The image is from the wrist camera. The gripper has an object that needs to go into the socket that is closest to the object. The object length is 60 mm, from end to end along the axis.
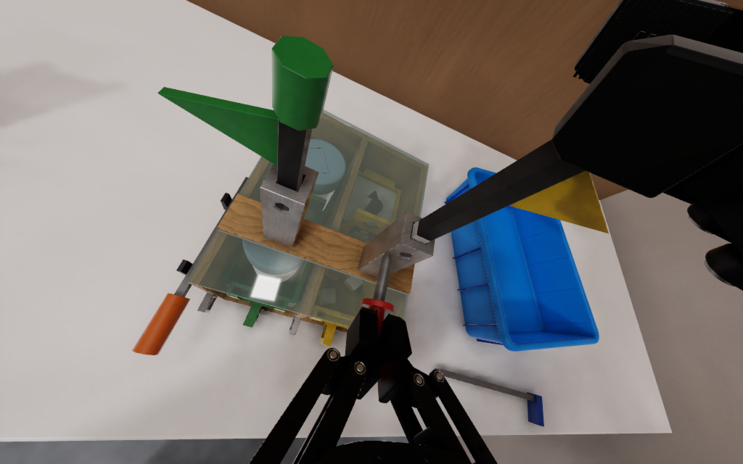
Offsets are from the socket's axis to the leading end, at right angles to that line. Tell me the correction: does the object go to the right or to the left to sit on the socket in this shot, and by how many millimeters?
To the right, 9.8 millimeters

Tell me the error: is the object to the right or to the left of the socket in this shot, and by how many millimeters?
To the left, 9.8 millimeters
